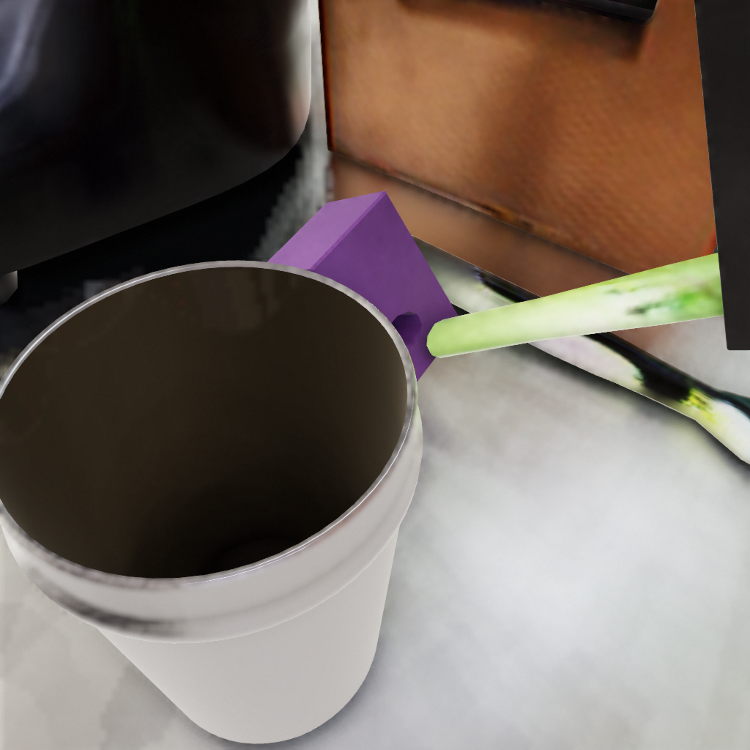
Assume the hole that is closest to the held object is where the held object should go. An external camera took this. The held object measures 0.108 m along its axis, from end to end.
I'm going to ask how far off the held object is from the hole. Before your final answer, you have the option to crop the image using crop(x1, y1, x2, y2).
crop(350, 250, 640, 540)
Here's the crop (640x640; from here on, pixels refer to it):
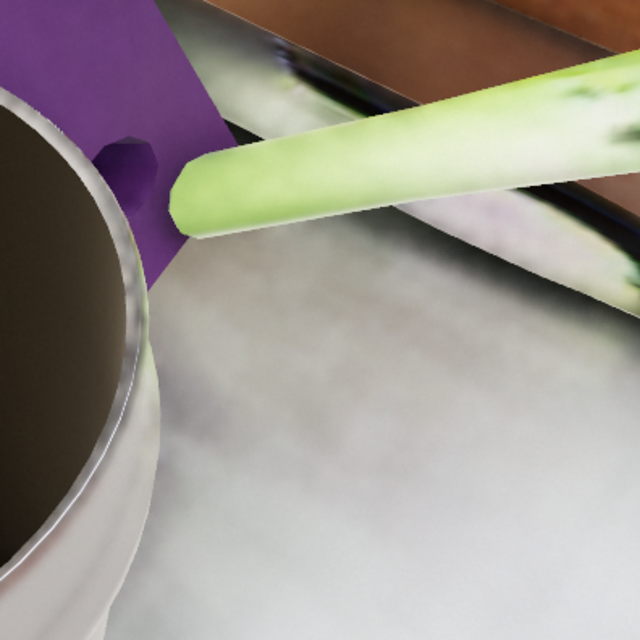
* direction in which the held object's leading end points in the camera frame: [-0.73, 0.12, 0.68]
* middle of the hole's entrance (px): [118, 181]
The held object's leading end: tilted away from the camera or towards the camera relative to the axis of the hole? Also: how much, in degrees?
towards, 6°
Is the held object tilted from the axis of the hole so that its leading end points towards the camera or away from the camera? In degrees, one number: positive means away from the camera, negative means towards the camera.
-6
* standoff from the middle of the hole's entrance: 4 mm
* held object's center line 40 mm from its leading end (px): [538, 129]
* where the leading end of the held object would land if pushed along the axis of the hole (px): [162, 198]
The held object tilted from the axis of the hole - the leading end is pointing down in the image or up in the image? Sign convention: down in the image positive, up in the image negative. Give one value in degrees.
10
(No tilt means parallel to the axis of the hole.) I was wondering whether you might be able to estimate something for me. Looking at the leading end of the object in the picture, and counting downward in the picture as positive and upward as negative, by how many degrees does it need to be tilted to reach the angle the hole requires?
-10°
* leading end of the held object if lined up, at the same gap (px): [144, 182]
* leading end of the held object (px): [187, 198]
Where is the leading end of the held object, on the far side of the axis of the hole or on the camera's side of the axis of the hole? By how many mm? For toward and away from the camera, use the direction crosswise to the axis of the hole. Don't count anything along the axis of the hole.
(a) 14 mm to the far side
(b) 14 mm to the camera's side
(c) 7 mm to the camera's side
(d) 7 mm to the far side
d
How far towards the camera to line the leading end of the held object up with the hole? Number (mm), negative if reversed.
7
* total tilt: 12°
